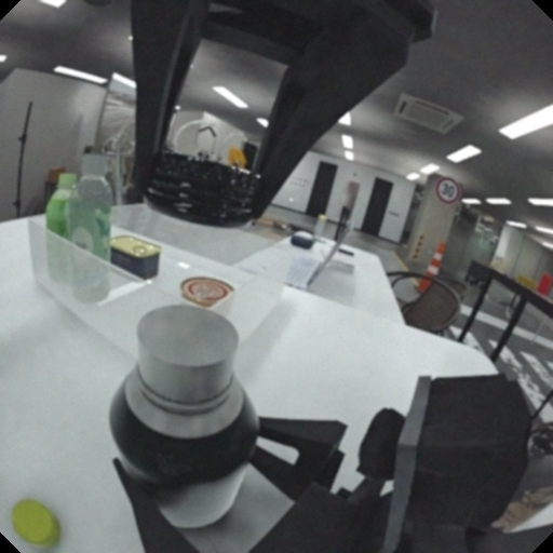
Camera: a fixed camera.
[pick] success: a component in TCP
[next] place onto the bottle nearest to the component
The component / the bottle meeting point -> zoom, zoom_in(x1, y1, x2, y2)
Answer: zoom_in(20, 150, 360, 490)
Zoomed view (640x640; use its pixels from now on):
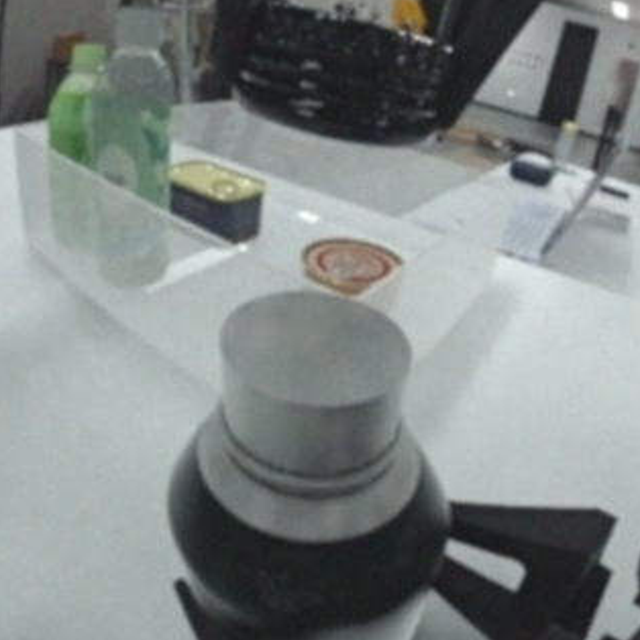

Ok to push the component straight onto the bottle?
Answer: No. Tilt the component's tail end 4° left, pivoting on its leading end. Shift the component 2.1 mm right and 21.3 mm toward the camera. Then slide it straight on.
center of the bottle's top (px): (316, 339)
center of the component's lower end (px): (332, 119)
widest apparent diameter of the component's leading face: 202 px
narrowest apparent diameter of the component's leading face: 37 px
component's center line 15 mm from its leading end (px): (353, 41)
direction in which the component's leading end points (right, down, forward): [-0.31, 0.90, 0.32]

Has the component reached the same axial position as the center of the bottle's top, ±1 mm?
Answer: no
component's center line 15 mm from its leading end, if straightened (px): (347, 40)
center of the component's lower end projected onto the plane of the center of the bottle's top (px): (310, 279)
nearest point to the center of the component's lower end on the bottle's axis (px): (340, 145)
